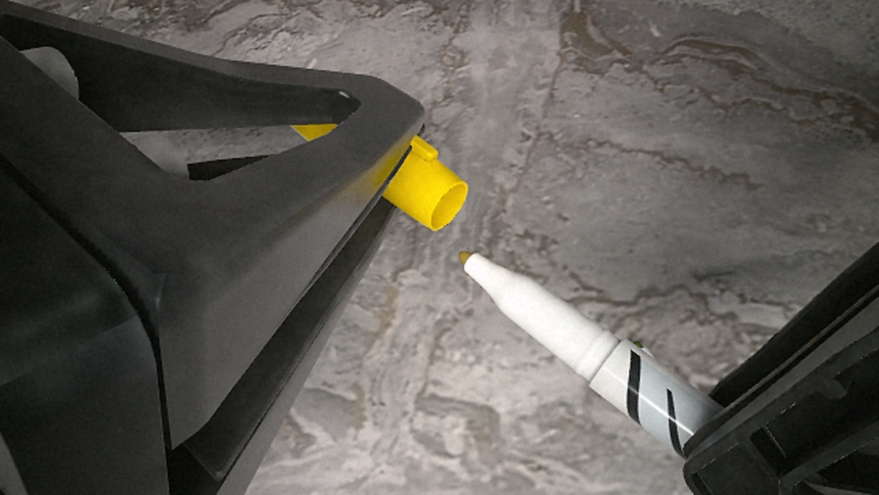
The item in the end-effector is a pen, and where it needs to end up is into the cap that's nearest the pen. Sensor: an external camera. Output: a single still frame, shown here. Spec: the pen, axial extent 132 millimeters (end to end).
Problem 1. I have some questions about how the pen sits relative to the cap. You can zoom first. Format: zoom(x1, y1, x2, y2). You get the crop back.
zoom(340, 110, 620, 390)
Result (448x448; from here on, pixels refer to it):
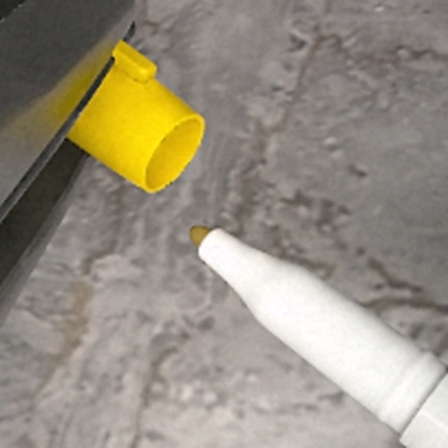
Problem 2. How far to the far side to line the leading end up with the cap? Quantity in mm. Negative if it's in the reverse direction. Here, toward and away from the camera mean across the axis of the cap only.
-1.9
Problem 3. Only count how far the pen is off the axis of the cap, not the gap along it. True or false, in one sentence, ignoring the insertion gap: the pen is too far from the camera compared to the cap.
True, it is too far from the camera.
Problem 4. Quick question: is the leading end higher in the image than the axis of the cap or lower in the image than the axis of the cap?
lower
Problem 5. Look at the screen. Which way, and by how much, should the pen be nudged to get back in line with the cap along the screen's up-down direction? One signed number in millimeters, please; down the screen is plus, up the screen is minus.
-5.8 mm
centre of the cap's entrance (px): (174, 154)
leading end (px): (190, 228)
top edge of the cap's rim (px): (199, 121)
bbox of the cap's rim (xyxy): [146, 119, 200, 188]
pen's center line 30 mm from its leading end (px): (408, 388)
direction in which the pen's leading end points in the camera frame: [-0.74, -0.55, 0.38]
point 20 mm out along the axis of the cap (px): (311, 253)
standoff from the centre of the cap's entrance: 6.4 mm
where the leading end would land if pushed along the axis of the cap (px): (149, 197)
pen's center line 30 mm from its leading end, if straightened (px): (406, 391)
